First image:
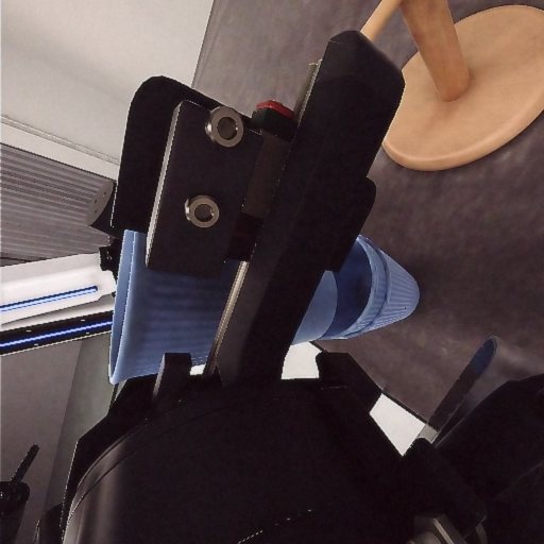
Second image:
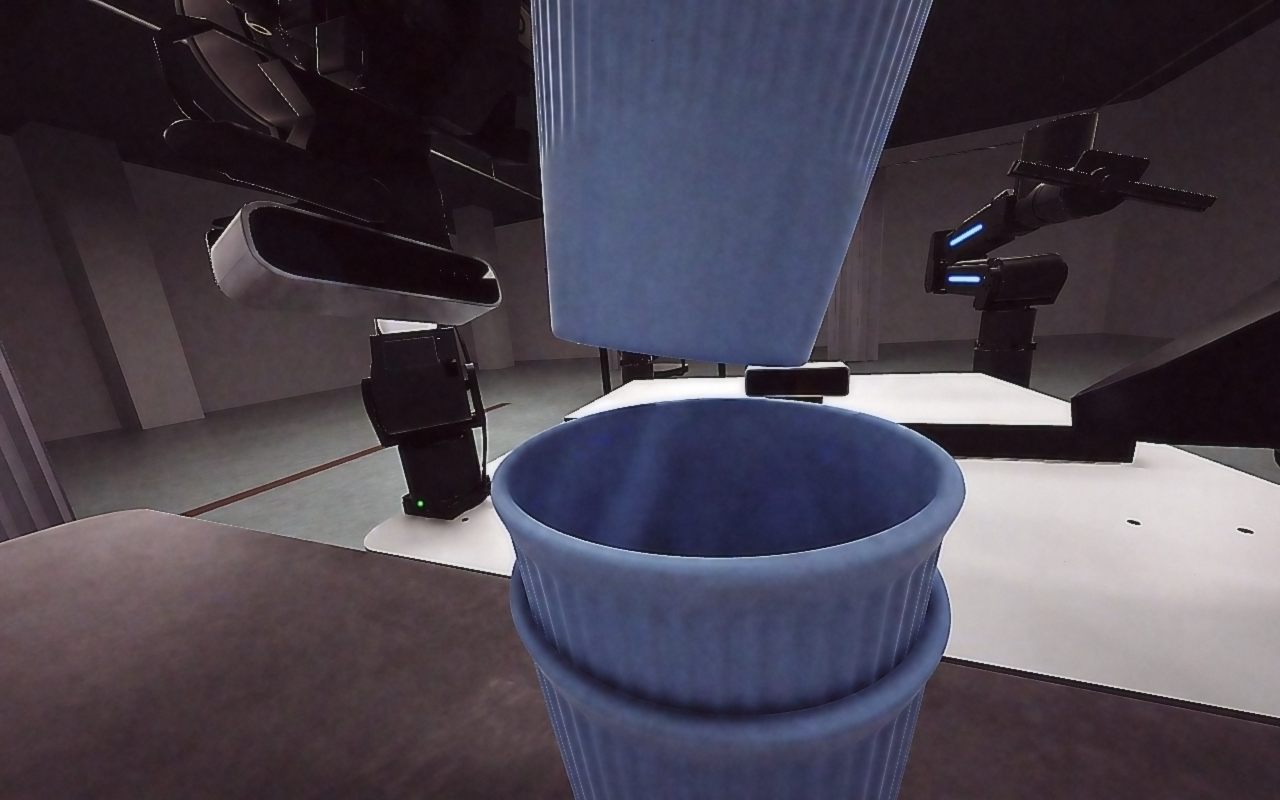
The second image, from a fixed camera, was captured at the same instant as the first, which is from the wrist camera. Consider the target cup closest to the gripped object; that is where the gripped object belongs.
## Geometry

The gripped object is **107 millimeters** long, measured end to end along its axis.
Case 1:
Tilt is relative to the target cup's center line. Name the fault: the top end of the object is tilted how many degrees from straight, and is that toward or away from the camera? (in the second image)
2 degrees away from the camera
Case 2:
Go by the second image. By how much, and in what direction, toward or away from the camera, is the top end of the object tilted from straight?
2° away from the camera
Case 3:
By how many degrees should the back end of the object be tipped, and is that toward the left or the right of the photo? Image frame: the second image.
11°, toward the left.
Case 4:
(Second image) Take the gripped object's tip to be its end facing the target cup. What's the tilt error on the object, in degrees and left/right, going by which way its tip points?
11° left
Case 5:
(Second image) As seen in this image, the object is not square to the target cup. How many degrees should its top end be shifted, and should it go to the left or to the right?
11 degrees, to the left
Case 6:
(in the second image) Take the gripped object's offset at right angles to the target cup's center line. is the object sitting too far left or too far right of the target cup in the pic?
too far left
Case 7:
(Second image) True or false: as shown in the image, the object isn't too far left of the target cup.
False
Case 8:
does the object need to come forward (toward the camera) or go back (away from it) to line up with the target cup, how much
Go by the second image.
forward, 12.5 mm
